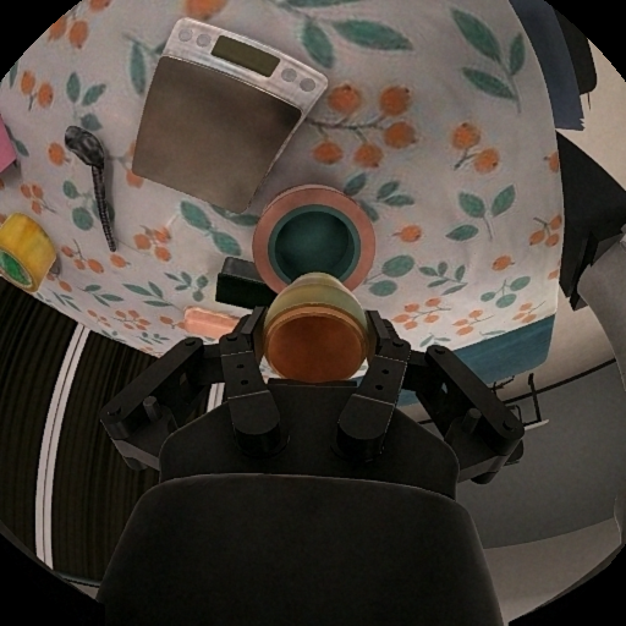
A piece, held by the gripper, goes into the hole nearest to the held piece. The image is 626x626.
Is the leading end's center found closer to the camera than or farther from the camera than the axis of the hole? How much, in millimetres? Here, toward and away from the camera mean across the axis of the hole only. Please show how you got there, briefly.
Leading end at x=317, y=299, hole at x=314, y=250
Gap along the axis ≈ 27.6 mm
Pushed straight in, it lands at x=314, y=281
Its miss has a component of 30.3 px farther from the camera
Scale that way ≈ 1.24 px/mm
Offset = 30.3 / 1.24 = 24.4 mm
Final answer: 24.4 mm farther

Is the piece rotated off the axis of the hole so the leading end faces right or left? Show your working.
Leading end at x=317, y=299
50 mm back along its center line: x=315, y=347
If it were straight, that would be at x=323, y=346
The difference has a component of 8.9 px left
At about 1.93 px/mm, that's 8.9 / 1.93 = 4.6 mm
Its tail end leans asin(4.6 / 50) = 5° that way, so its leading end points right
Final answer: right

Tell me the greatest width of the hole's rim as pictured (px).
80

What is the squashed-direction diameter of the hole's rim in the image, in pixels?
75

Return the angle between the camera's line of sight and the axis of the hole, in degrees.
19

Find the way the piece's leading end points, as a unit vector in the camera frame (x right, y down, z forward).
[0.03, -0.54, 0.84]

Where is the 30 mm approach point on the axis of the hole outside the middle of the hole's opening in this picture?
x=317, y=266
